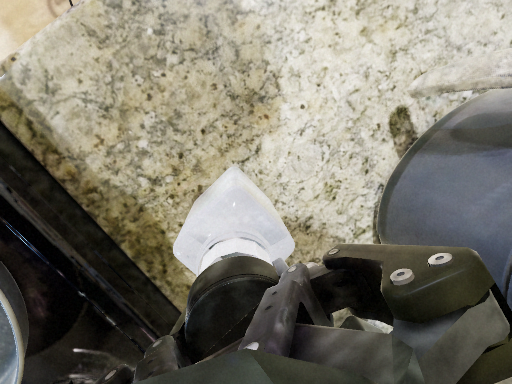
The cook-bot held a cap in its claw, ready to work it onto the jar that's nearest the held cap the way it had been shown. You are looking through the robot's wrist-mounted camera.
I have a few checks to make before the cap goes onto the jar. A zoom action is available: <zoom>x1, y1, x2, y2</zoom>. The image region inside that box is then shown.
<zoom>170, 190, 340, 360</zoom>
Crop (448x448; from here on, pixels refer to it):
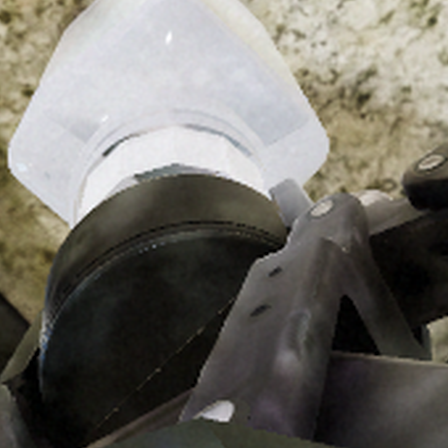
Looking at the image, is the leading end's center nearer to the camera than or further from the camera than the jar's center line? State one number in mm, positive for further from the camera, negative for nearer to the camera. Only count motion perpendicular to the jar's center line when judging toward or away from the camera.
-0.4
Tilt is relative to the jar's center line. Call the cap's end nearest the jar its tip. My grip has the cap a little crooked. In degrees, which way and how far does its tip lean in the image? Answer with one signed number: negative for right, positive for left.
5°
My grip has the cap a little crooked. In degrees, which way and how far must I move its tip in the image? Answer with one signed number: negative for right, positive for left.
-5°
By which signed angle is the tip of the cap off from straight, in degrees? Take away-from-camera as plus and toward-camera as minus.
-3°
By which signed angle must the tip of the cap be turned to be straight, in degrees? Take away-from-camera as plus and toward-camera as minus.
+3°
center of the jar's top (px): (176, 253)
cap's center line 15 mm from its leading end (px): (189, 342)
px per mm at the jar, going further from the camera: 4.0
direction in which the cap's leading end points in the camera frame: [-0.19, -0.28, 0.94]
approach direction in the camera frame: [-0.10, -0.24, 0.97]
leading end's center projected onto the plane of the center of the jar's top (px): (177, 251)
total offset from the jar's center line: 0.5 mm
